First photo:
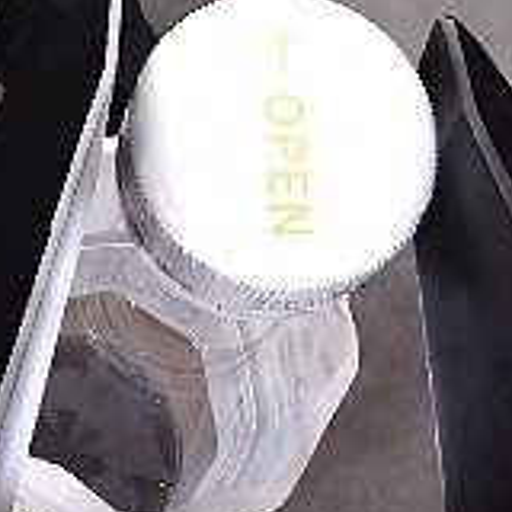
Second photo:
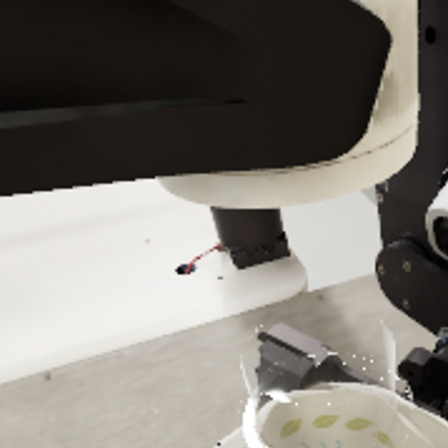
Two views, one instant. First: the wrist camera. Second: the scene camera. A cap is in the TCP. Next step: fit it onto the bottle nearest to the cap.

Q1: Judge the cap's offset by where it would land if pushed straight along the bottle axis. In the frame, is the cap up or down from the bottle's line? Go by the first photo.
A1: It's down from the line in the frame.
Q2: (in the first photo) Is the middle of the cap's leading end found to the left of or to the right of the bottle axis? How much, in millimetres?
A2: 0.7 mm left
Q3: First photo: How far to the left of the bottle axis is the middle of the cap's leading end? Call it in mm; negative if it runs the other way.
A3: 0.7
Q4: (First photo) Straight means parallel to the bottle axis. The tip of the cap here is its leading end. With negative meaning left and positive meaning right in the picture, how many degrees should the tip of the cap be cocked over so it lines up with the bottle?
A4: -2°
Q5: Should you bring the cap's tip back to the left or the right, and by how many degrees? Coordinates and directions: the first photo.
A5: The left, 2°
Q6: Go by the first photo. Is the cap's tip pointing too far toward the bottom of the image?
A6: No
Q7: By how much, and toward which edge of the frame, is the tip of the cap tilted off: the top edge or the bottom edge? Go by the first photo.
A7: 2° toward the top edge
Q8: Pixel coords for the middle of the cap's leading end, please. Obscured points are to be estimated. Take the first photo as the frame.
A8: (259, 177)
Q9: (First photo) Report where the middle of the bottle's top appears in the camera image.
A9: (212, 248)
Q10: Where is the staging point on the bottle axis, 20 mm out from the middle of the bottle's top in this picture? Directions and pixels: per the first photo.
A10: (247, 199)
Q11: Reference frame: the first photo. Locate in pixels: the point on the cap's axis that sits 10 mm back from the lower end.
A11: (278, 147)
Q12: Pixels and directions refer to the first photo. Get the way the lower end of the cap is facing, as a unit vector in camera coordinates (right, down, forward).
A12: [-0.20, 0.39, 0.90]
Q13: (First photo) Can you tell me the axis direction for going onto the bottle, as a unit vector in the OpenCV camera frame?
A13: [-0.24, 0.42, 0.88]
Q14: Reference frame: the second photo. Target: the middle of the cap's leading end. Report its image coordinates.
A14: (287, 152)
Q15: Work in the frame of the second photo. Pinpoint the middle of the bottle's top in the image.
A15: (318, 349)
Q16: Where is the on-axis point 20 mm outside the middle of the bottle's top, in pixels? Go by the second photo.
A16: (302, 231)
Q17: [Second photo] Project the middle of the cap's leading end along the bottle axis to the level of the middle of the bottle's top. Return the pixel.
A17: (315, 346)
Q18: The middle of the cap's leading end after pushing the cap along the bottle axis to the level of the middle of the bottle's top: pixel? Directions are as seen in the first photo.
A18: (207, 253)
